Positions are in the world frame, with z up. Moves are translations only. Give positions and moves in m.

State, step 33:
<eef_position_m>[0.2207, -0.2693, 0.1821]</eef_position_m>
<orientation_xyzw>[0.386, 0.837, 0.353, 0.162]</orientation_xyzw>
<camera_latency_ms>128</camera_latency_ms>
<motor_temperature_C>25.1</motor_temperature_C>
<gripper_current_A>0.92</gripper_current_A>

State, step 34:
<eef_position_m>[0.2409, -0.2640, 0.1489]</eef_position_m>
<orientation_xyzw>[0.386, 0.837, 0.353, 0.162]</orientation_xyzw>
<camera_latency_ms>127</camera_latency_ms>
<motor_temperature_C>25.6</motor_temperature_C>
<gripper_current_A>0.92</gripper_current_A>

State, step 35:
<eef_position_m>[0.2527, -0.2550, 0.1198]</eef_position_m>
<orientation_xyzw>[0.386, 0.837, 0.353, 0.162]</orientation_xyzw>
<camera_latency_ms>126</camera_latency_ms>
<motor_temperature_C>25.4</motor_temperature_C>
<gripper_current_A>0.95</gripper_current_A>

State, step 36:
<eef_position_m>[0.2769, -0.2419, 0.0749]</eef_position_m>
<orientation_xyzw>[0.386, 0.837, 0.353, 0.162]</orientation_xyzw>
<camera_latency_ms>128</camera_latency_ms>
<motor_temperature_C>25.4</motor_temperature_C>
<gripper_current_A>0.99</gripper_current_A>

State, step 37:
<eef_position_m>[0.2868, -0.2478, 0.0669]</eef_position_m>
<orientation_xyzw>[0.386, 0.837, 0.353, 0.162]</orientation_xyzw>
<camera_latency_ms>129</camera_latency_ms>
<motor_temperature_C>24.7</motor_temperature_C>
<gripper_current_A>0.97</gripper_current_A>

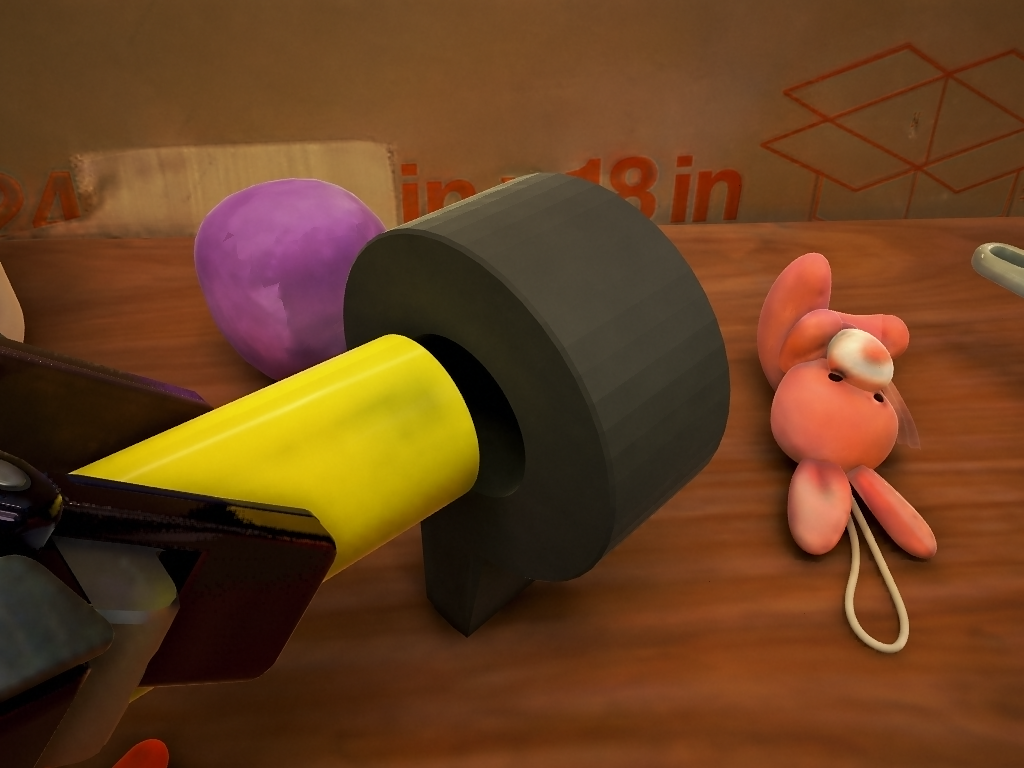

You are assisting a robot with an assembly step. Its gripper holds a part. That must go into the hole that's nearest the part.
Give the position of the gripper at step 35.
[0.2527, -0.2550, 0.1198]
